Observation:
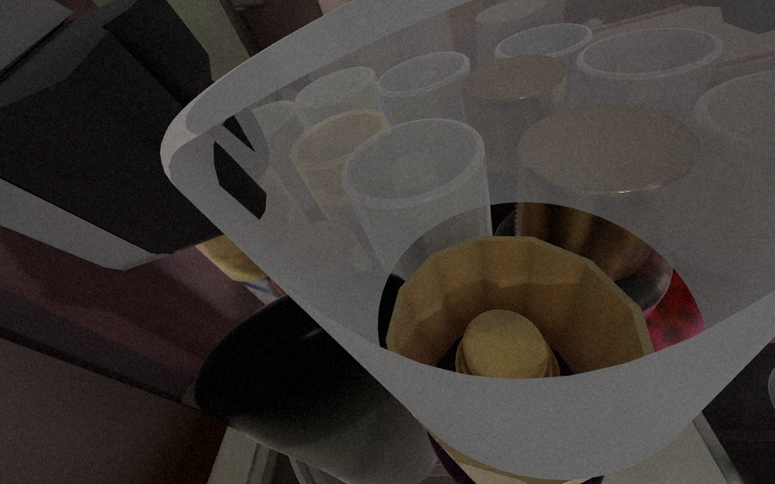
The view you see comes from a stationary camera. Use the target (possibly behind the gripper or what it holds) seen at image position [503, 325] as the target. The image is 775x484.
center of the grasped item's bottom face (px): (508,297)
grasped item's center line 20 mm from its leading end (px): (494,216)
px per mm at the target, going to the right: 6.1
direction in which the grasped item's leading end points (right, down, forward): [0.35, 0.69, 0.64]
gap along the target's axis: 3.8 mm
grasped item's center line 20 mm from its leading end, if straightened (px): (509,218)
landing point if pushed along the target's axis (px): (508,308)
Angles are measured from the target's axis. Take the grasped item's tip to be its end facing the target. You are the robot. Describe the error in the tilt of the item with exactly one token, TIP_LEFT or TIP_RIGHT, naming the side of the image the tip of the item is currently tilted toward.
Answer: TIP_RIGHT
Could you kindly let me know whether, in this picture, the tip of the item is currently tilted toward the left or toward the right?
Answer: The tip is tilted toward the right.
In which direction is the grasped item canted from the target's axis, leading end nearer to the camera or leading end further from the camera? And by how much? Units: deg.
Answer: nearer, 1 degree
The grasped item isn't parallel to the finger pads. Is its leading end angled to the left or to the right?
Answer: right
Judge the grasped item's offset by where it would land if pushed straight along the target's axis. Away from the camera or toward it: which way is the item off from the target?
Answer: away
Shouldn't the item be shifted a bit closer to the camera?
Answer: Yes
